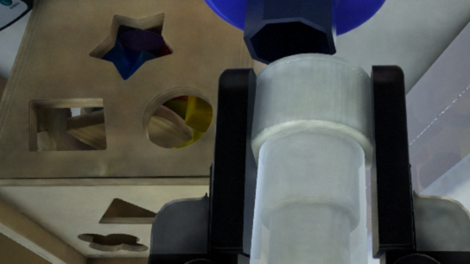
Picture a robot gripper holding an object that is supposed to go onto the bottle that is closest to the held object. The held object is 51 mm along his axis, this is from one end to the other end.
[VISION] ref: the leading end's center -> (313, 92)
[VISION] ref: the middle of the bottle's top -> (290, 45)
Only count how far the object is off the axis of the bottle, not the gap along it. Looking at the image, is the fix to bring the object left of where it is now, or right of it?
The fix is to bring it left.
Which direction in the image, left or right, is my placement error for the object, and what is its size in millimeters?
Right, 5.6 mm
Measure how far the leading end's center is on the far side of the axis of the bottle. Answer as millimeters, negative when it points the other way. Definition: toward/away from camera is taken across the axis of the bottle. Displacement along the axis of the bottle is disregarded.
2.9
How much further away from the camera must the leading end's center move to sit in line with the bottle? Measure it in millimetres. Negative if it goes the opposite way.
-2.9
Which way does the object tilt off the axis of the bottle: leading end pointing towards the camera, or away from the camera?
away
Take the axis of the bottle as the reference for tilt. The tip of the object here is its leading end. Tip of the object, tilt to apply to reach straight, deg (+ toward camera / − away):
6.2°
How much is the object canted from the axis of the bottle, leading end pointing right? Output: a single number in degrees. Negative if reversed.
0.6
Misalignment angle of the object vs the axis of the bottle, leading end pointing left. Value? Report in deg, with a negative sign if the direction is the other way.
-0.6
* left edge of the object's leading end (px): (252, 89)
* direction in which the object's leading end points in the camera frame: [0.02, -0.78, 0.62]
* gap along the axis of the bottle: 10.8 mm
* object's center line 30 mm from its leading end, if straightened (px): (311, 219)
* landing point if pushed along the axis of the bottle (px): (314, 53)
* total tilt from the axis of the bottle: 6.2 degrees
